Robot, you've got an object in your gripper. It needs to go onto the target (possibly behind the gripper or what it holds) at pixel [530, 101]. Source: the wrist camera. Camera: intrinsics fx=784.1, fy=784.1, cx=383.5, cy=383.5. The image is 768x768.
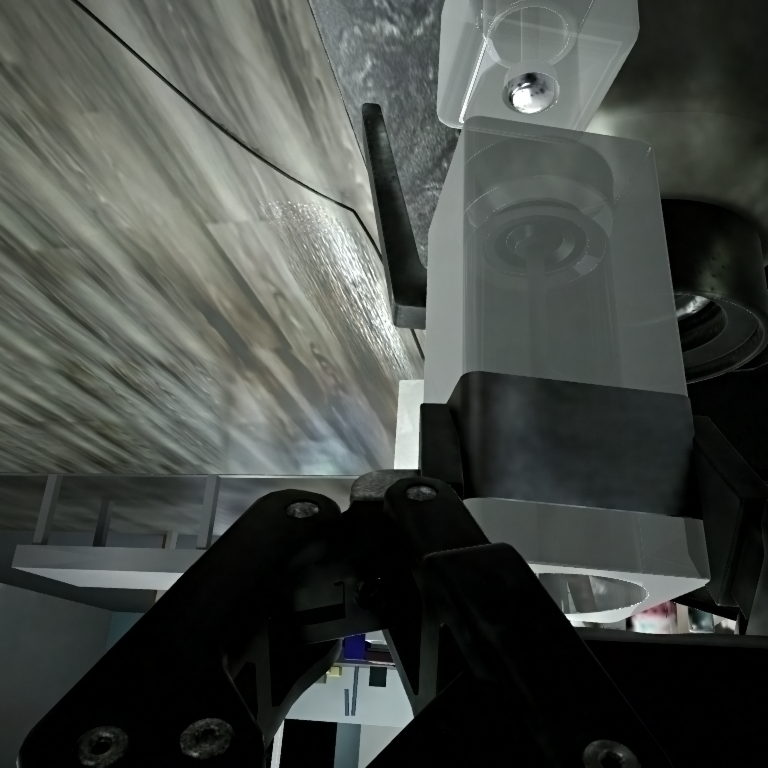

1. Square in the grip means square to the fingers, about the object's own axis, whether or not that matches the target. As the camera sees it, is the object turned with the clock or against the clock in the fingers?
with
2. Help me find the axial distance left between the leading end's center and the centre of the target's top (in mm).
34 mm
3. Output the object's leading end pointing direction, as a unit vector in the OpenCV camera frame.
[0.05, -0.89, 0.45]
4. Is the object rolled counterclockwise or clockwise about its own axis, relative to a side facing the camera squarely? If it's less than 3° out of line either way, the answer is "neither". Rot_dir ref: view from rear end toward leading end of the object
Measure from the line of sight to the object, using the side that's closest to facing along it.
clockwise
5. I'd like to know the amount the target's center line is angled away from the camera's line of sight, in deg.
47°
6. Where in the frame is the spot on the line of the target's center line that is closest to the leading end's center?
(531,201)
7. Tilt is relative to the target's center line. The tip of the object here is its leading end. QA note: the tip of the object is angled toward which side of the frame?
Left
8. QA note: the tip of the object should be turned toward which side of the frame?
Right
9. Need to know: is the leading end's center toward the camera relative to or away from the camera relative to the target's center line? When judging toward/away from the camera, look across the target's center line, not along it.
toward
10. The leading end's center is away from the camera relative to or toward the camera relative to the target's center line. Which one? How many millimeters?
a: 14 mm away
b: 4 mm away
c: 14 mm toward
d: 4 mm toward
d
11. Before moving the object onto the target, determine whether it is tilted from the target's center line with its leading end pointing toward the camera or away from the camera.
away
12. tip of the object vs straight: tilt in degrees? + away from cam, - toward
+4°
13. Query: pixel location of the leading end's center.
(532,191)
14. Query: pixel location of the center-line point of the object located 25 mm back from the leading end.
(535,270)
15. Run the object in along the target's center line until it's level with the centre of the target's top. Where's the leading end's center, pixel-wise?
(531,90)
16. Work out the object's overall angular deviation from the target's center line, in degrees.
4°
